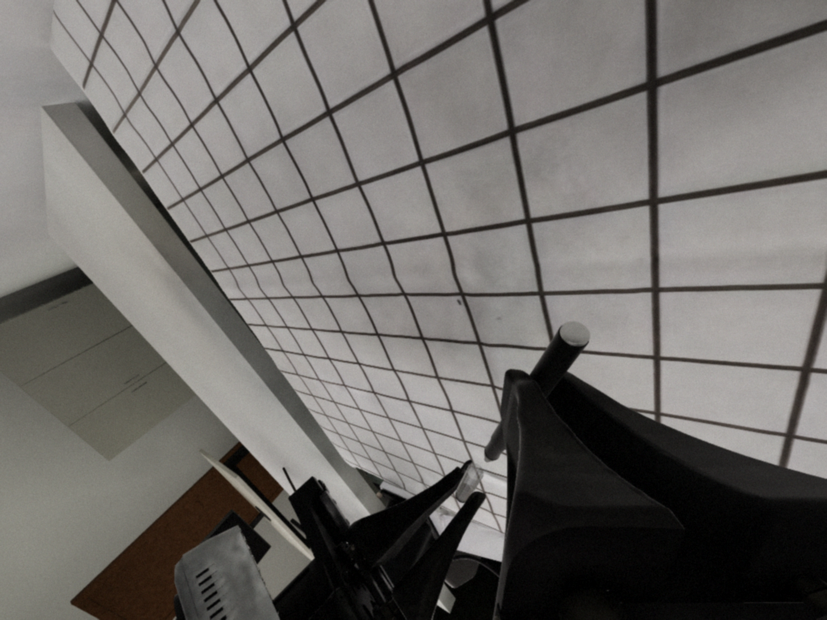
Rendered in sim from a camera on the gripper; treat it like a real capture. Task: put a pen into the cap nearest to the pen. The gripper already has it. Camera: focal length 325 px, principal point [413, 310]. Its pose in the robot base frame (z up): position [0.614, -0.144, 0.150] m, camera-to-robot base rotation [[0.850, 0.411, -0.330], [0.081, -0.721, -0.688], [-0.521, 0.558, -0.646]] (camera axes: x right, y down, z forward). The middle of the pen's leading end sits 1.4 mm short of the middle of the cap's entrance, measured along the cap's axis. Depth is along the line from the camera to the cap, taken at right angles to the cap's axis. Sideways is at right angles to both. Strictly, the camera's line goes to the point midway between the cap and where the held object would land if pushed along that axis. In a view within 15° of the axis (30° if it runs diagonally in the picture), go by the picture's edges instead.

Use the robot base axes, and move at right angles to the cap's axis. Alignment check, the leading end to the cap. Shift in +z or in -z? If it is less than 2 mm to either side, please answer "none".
+z
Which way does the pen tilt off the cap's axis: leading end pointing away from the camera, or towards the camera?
away
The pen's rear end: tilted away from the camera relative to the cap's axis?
no
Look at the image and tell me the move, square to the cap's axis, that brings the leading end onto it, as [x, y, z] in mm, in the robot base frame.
[-3.1, -0.1, 9.7]
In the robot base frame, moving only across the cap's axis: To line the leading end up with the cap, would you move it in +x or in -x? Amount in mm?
3 mm -x
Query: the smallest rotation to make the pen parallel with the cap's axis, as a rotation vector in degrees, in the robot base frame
[-9, 0, 0]
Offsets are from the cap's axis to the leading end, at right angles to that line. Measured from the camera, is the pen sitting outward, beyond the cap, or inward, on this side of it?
Outward
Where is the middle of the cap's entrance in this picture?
[475, 471]
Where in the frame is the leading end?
[487, 459]
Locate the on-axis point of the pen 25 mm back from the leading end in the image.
[495, 447]
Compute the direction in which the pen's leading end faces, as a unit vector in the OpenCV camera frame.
[0.00, 0.62, 0.79]
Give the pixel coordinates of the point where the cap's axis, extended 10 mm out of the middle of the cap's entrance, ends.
[479, 465]
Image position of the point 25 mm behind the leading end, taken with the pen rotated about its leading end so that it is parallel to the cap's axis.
[498, 440]
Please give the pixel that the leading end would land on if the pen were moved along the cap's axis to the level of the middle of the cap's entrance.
[486, 460]
